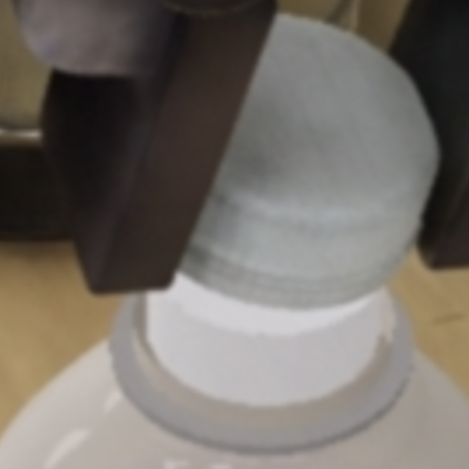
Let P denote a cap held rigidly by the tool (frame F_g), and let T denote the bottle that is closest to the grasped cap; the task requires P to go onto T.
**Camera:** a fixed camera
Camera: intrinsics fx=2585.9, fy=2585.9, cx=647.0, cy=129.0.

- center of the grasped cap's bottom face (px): (269, 197)
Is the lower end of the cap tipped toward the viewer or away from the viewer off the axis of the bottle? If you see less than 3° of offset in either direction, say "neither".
away
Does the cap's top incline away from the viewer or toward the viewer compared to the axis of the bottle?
toward
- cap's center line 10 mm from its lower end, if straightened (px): (274, 111)
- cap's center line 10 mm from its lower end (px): (295, 121)
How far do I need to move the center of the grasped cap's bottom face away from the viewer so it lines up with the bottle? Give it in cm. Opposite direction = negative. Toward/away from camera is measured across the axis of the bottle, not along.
-0.01
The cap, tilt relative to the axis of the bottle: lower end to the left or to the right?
left
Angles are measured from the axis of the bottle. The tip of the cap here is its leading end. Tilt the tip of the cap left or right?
Right
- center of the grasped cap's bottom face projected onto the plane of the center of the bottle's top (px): (266, 254)
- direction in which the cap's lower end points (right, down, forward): [-0.33, 0.70, 0.63]
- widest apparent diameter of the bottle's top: 237 px
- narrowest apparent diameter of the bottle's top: 154 px
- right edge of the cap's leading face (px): (416, 224)
